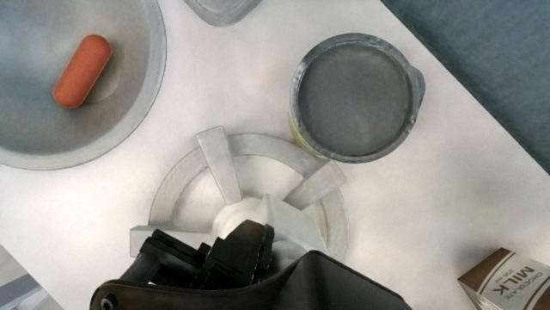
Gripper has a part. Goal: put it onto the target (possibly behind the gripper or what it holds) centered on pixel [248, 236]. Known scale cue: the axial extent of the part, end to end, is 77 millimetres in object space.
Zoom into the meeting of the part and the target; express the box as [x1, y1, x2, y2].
[180, 120, 370, 310]
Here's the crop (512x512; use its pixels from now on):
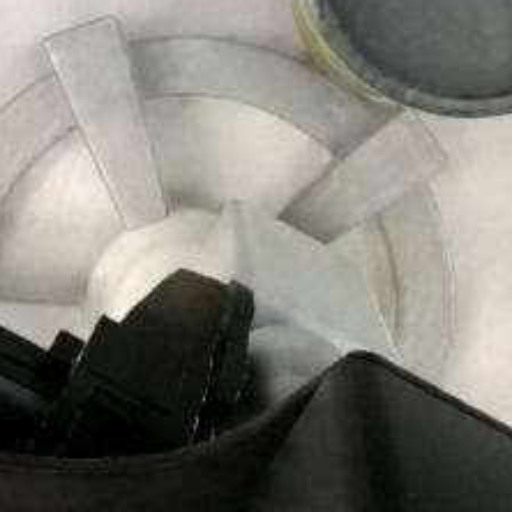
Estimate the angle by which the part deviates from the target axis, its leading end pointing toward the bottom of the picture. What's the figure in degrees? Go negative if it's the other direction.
-4.2
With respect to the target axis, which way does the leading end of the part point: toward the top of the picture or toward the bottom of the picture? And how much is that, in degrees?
Up, 4.2 deg
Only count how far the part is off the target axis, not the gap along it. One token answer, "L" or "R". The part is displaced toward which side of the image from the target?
R
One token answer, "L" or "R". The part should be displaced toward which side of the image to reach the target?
L
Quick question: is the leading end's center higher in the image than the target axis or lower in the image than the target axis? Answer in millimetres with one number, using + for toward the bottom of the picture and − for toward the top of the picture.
-7.0
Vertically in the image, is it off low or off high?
High
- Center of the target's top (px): (184, 313)
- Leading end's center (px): (262, 298)
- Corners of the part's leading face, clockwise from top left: (232, 193), (367, 267), (291, 401), (156, 329)
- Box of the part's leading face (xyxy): [156, 193, 367, 401]
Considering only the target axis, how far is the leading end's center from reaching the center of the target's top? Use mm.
Can't tell exactly when looking along the axis: roughly 0 to 21 mm. A side view would settle it.
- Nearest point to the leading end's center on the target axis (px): (179, 331)
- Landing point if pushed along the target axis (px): (260, 282)
